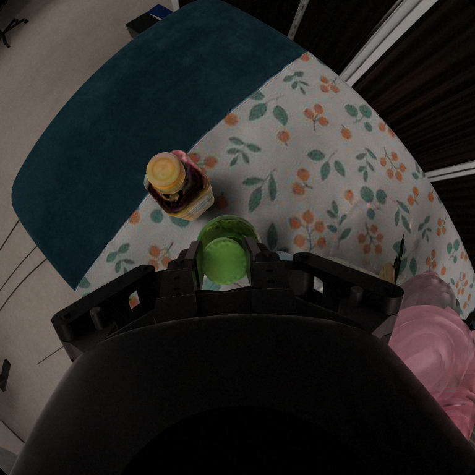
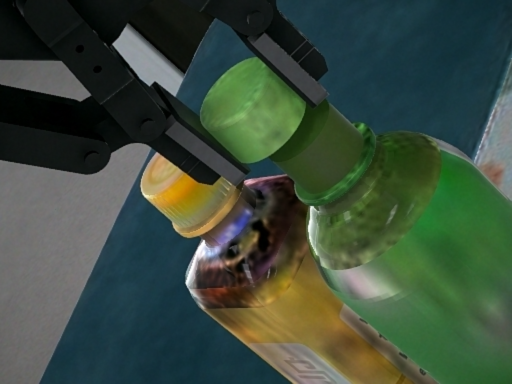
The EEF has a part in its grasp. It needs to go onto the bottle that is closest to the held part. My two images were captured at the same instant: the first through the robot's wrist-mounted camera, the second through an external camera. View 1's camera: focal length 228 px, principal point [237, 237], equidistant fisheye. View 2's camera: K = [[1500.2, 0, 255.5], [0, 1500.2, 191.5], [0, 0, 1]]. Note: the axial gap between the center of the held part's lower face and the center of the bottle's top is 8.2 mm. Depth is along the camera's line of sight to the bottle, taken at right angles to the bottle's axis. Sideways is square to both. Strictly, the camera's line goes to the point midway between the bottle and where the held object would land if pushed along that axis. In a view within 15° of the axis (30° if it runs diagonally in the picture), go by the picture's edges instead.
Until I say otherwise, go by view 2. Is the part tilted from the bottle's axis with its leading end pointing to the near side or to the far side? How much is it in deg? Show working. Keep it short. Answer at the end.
Leading end at [269, 126]
10 mm back along its center line: [249, 107]
If it were straight, that would be at [248, 107]
The difference has a component of 0.3 px to the near side
At about 1.43 px/mm, that's 0.3 / 1.43 = 0.2 mm
Its tail end leans asin(0.2 / 10) = 1° that way, so its leading end points to the far side
So: 1° to the far side
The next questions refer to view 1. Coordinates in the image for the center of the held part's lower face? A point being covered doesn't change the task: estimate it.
[223, 258]
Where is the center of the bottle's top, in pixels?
[230, 254]
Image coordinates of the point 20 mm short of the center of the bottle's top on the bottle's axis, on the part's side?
[231, 258]
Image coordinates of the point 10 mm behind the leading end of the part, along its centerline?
[224, 260]
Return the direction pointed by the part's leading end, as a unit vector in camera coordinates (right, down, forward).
[-0.09, -0.06, 0.99]
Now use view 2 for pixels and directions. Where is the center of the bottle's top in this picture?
[297, 129]
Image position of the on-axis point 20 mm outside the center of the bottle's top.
[256, 90]
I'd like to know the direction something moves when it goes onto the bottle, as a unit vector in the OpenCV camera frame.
[0.66, 0.58, 0.48]
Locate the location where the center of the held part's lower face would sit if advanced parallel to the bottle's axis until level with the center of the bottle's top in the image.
[286, 142]
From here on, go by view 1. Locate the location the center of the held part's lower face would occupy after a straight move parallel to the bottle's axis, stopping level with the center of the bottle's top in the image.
[223, 257]
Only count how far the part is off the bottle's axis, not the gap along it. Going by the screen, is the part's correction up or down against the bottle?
The correction is up on the screen.
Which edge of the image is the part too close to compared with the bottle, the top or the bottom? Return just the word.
bottom
